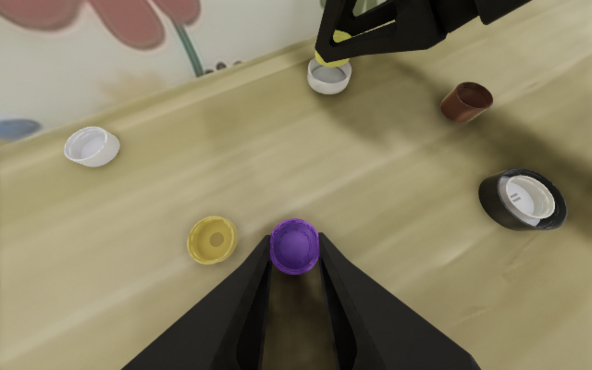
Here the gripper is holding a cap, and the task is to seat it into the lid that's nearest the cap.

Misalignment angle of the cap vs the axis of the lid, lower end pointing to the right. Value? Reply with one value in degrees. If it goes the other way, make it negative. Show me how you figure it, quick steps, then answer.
Lower end at (332, 55)
10 mm back along its center line: (334, 42)
If it were straight, that would be at (335, 42)
The difference has a component of 0.9 px to the left
At about 1.25 px/mm, that's 0.9 / 1.25 = 0.7 mm
Its top leans asin(0.7 / 10) = 4° that way, so its lower end points to the right
=> +4
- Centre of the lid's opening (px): (329, 68)
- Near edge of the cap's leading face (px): (330, 67)
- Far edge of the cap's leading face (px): (334, 44)
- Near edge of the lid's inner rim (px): (326, 83)
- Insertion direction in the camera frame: [0.00, 0.33, 0.94]
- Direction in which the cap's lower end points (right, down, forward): [0.07, 0.35, 0.93]
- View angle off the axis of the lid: 54°
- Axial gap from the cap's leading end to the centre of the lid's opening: 11.0 mm
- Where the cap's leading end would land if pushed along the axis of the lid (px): (330, 68)
